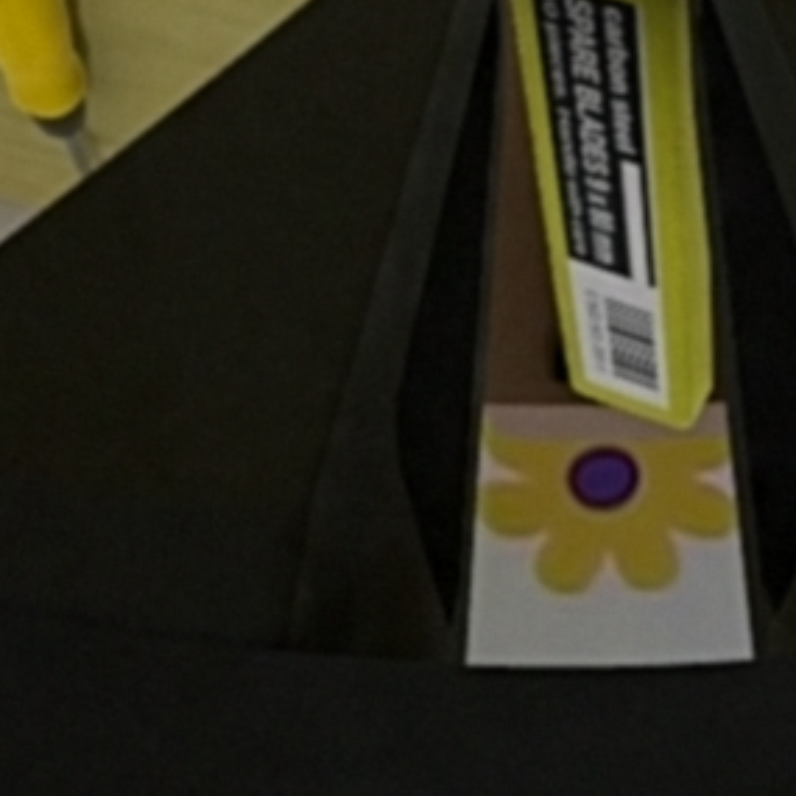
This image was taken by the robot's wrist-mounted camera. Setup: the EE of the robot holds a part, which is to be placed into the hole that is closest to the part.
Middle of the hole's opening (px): x=612, y=350
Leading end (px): x=642, y=389
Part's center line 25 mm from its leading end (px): x=633, y=302
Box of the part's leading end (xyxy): [570, 346, 713, 434]
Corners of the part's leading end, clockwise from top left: x=596, y=346, x=713, y=386, x=689, y=434, x=570, y=391
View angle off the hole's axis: 15 deg
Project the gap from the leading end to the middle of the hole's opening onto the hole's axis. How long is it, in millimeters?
Unclear when looking along the axis: probably 0 to 13 mm. A look from the side would settle it.
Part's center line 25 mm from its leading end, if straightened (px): x=637, y=345
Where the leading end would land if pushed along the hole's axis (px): x=642, y=395
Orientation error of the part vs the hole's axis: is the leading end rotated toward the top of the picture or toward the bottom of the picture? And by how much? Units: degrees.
13 deg down
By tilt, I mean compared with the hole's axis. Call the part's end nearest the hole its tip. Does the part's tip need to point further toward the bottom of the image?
No
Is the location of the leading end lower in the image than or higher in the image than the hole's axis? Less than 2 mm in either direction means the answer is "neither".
Lower
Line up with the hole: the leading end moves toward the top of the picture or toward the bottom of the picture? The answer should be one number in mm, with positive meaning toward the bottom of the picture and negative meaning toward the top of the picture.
-6.7
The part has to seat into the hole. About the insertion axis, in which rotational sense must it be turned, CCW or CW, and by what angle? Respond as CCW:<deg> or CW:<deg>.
CCW:25
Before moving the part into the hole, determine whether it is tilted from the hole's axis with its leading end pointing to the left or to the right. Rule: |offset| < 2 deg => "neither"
neither
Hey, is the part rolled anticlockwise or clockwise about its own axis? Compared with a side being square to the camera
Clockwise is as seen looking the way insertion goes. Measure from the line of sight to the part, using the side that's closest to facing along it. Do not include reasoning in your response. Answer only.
Clockwise
